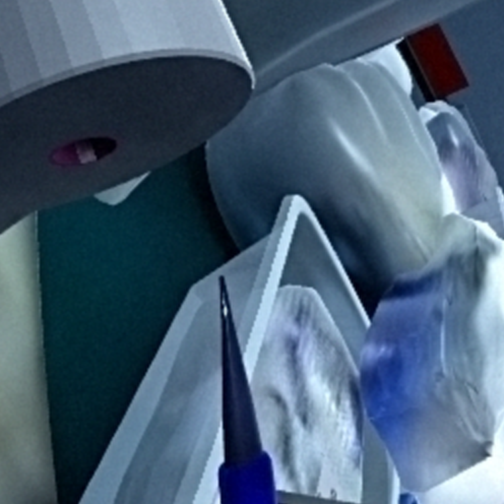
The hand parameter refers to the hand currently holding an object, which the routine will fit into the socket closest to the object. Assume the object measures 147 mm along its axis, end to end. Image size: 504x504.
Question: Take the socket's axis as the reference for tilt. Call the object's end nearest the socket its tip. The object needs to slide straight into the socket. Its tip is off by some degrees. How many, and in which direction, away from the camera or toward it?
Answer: 6 degrees, toward the camera.
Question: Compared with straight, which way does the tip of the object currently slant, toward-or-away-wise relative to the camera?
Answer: Toward the camera
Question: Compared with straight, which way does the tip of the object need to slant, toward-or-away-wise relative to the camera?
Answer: Away from the camera
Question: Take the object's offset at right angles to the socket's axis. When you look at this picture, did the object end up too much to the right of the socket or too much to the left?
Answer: right
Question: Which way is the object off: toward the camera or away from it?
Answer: Away from the camera, 4.3 mm.
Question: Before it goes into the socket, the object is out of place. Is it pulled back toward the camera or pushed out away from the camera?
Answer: Pushed out
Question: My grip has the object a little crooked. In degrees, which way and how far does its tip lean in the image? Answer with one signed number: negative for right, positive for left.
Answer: -13°
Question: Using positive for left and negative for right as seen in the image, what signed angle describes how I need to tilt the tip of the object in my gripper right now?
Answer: 13°
